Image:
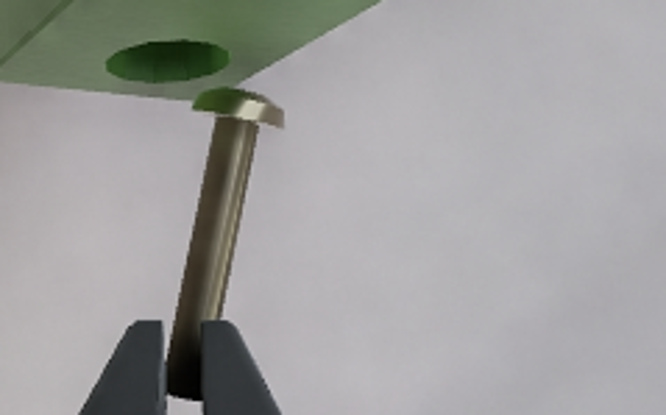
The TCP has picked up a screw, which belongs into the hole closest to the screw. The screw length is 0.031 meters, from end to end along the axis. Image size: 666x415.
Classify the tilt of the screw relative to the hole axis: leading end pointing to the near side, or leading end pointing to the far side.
Near side
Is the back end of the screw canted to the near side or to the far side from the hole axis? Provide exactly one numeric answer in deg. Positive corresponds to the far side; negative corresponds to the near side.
12.7
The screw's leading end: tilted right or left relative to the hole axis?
Right
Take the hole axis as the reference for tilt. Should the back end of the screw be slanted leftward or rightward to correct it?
It should be slanted rightward.
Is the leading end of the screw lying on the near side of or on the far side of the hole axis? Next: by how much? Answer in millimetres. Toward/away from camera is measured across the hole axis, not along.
3 mm to the far side
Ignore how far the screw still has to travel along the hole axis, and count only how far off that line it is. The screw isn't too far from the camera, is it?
Yes, it is.
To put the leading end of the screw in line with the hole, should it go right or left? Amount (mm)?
8 mm left
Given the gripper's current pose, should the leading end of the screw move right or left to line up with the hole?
Left
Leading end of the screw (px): (243, 92)
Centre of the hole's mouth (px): (168, 62)
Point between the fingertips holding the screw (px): (183, 367)
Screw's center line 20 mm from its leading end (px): (204, 284)
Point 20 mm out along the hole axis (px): (180, 257)
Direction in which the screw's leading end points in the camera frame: [0.21, -0.96, 0.17]
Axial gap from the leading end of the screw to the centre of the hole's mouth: 3 mm
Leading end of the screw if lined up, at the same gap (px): (170, 89)
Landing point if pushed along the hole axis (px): (240, 66)
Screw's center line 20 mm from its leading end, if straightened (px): (260, 286)
